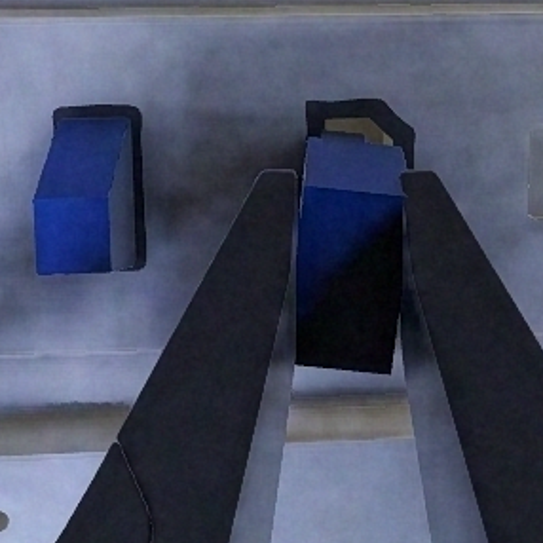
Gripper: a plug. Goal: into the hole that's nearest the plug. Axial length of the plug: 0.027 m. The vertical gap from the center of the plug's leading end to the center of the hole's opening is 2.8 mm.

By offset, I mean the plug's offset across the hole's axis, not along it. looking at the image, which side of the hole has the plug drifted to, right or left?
left
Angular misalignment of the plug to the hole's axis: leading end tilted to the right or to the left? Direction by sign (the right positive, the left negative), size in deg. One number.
5
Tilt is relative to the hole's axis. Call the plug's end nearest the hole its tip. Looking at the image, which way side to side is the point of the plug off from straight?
Right
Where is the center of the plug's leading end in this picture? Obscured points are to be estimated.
(343, 189)
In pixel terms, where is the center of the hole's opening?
(357, 181)
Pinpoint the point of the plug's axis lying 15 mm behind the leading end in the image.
(345, 235)
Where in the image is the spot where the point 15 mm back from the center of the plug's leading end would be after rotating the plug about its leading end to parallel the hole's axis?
(354, 231)
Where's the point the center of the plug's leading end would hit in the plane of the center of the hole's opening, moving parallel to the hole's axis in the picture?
(341, 182)
